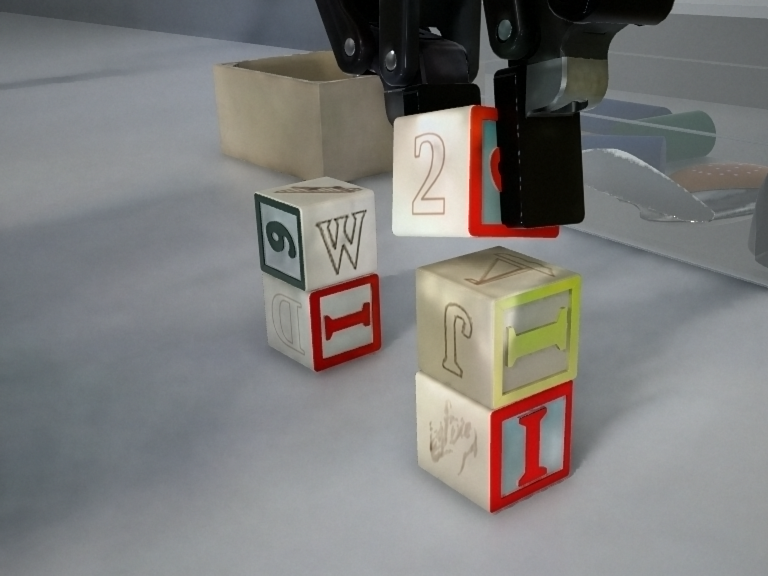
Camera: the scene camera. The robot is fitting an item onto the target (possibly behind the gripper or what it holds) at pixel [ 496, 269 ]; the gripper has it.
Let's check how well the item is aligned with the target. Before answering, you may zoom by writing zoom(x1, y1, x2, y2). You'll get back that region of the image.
zoom(250, 40, 580, 370)
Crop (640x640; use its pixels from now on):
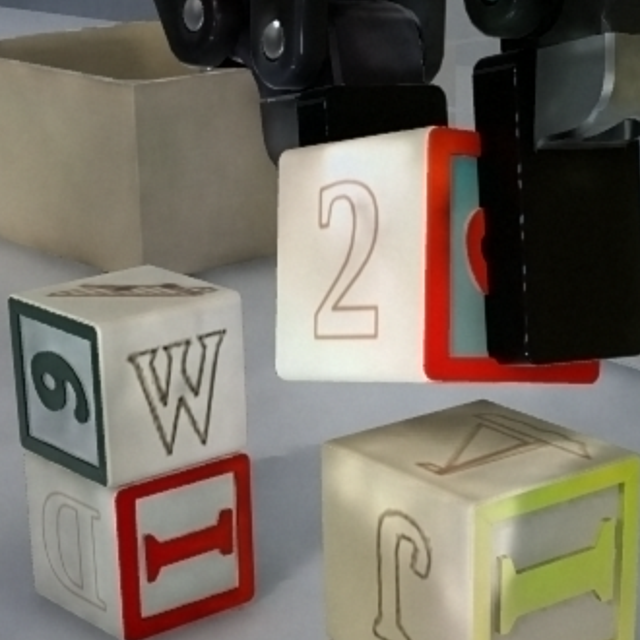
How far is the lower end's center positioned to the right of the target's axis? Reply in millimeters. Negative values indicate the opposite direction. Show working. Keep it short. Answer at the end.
Lower end at [434, 382], target at [478, 446]
Gap along the axis ≈ 9.4 mm
Pushed straight on, it lands at [435, 451]
Its miss has a component of 43.8 px left
Scale that way ≈ 7.65 px/mm
Offset = 43.8 / 7.65 = 5.7 mm
Final answer: -5.7
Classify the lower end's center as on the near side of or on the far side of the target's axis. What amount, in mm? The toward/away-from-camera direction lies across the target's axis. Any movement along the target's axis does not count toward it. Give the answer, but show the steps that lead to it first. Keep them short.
Lower end at [434, 382], target at [478, 446]
Gap along the axis ≈ 9.4 mm
Pushed straight on, it lands at [435, 451]
Its miss has a component of 5.0 px to the near side
Scale that way ≈ 2.55 px/mm
Offset = 5.0 / 2.55 = 2.0 mm
Final answer: 2.0 mm to the near side
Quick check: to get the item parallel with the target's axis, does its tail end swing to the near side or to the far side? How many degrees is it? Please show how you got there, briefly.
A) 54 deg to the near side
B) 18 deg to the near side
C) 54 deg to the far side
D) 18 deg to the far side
If it were straight, the item would be seen about 72° from end-on
It's seen about 90° from end-on
Its tail end leans 90 - 72 = 18° to the far side, so its lower end points to the near side
Final answer: B
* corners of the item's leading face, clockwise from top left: [273, 380], [424, 381], [601, 385], [444, 383]
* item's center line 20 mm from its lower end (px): [438, 227]
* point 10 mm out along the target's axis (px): [479, 373]
